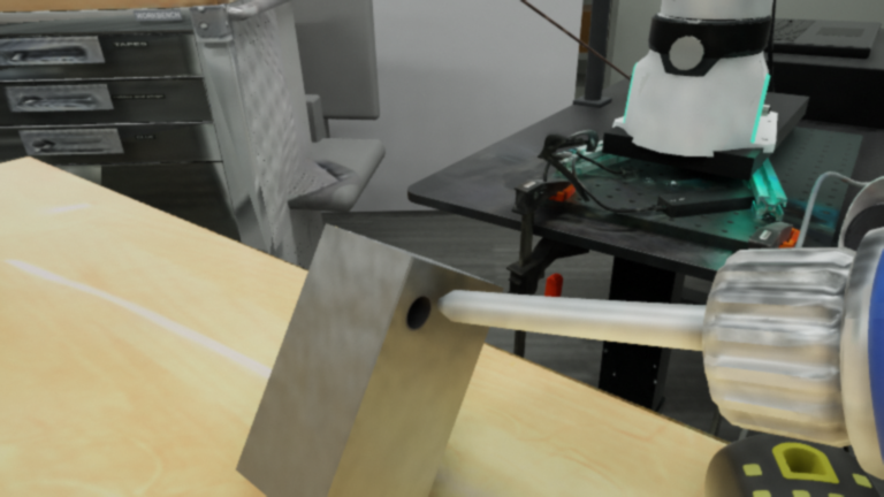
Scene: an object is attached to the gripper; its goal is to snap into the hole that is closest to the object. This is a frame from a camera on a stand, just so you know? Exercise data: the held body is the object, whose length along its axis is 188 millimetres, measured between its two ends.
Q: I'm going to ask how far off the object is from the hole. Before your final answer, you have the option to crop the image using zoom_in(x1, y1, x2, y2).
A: zoom_in(390, 250, 600, 460)
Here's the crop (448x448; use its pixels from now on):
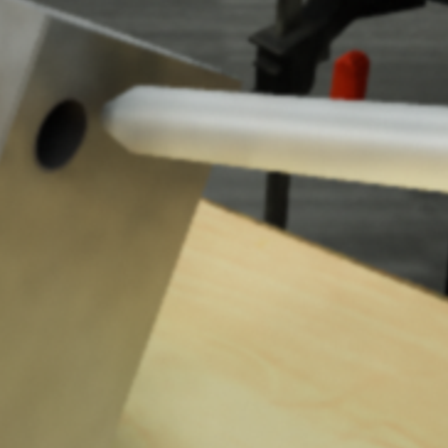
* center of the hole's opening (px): (61, 134)
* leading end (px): (111, 116)
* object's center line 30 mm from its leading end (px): (365, 141)
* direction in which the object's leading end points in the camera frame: [-0.67, 0.01, 0.74]
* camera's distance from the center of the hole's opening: 12.2 cm
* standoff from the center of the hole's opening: 3.2 mm
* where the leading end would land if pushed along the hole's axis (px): (86, 105)
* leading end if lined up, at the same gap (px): (86, 145)
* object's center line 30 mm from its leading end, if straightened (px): (391, 235)

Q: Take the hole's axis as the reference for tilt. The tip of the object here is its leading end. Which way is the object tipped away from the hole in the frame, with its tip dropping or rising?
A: dropping

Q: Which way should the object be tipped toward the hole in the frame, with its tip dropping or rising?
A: rising

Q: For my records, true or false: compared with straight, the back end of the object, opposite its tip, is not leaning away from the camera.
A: True

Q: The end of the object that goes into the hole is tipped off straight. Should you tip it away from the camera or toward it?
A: toward

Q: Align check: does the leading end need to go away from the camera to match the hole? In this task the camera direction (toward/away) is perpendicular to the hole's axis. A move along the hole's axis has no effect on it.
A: no
